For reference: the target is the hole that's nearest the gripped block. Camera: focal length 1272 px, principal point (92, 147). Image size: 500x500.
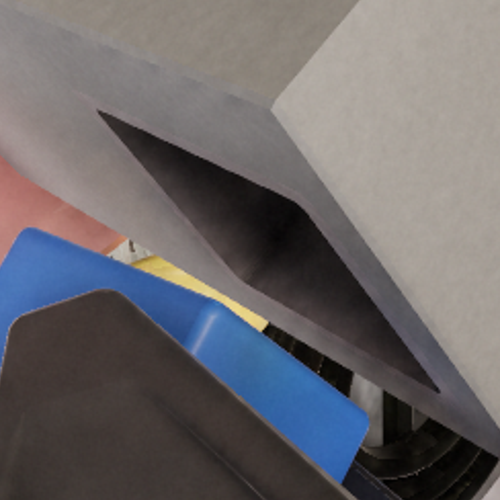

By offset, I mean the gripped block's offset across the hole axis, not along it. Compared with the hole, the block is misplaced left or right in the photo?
Left
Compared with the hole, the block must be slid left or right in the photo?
Right
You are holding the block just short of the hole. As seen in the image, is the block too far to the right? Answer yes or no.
No
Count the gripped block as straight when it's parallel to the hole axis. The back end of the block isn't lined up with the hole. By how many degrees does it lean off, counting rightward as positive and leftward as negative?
+11.1°
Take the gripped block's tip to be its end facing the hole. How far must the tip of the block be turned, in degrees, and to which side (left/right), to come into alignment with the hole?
11.1 degrees, right
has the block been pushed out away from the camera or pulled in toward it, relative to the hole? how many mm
pushed out away from the camera, 2 mm
